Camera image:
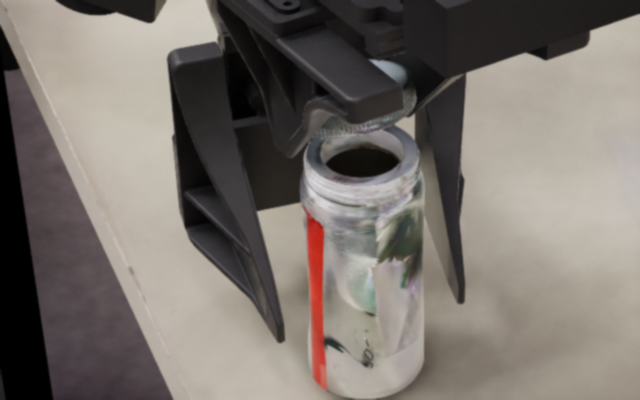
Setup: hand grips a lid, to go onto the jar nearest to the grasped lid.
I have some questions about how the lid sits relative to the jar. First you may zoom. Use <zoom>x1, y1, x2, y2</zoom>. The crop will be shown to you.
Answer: <zoom>210, 10, 460, 260</zoom>
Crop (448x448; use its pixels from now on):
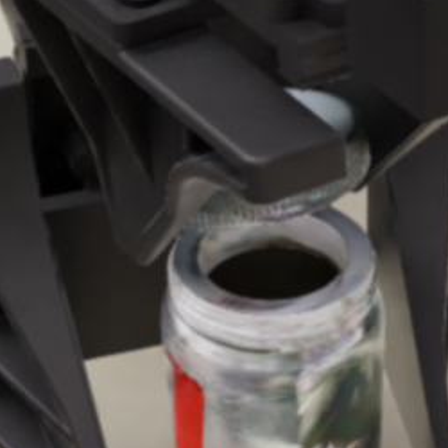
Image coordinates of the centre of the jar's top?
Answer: [272, 254]
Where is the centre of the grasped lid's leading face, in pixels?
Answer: [252, 178]
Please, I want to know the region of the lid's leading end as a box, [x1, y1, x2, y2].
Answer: [134, 128, 370, 232]
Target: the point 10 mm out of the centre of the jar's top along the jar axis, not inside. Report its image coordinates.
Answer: [271, 218]
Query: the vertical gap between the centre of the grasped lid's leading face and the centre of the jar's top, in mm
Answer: 15 mm
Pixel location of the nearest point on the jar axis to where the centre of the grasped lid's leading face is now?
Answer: [271, 199]
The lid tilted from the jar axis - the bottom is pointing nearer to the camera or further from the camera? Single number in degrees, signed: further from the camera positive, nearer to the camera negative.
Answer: -12
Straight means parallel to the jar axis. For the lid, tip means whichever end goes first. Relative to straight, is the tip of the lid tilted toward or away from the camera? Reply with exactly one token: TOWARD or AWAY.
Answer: TOWARD
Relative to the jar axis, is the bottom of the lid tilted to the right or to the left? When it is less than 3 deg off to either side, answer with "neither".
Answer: Right
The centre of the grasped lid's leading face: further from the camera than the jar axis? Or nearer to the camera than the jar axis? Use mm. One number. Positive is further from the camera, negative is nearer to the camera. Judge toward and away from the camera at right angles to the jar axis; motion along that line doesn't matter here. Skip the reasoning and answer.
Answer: 8
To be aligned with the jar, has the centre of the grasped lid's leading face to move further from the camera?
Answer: No
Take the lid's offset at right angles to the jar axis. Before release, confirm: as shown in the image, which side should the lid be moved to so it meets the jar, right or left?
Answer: Right
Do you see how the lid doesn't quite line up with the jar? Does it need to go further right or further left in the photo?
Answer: It needs to go further right.
